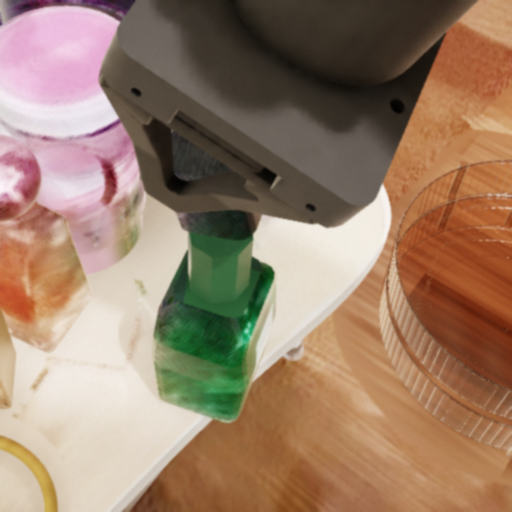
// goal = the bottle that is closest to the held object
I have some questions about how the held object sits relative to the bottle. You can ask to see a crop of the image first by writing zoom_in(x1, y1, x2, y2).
zoom_in(140, 100, 330, 290)
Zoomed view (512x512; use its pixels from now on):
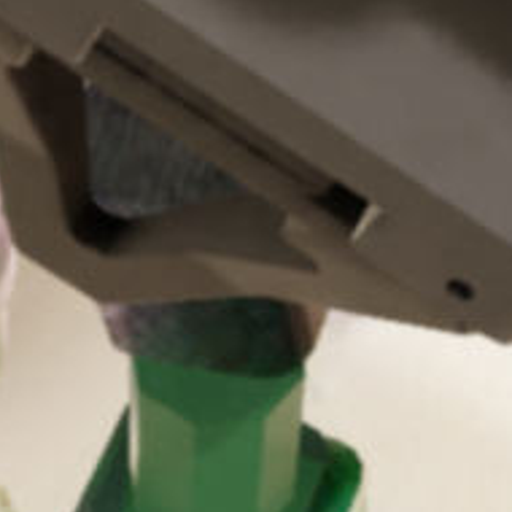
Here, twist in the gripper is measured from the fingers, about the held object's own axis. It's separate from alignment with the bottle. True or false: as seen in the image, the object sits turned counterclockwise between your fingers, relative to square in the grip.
True
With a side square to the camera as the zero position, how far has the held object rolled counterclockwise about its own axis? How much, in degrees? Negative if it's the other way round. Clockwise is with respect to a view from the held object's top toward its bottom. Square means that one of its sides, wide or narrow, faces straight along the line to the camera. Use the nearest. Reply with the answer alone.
-33
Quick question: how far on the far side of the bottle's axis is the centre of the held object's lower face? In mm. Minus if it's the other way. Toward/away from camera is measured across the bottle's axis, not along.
6.0
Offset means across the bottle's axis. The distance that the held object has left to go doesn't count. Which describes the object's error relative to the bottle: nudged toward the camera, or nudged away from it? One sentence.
It's nudged away from the camera.
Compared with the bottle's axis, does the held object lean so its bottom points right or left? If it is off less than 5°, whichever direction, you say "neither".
Right
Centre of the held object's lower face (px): x=232, y=274
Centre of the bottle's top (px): x=217, y=354
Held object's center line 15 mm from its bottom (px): x=209, y=201
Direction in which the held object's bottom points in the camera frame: [0.16, 0.55, 0.82]
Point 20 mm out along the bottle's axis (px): x=222, y=256
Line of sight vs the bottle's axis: 38°
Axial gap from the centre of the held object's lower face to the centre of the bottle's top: 9.4 mm
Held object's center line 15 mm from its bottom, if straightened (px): x=236, y=197
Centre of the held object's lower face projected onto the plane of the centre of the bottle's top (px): x=229, y=319
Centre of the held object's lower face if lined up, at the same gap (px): x=220, y=309
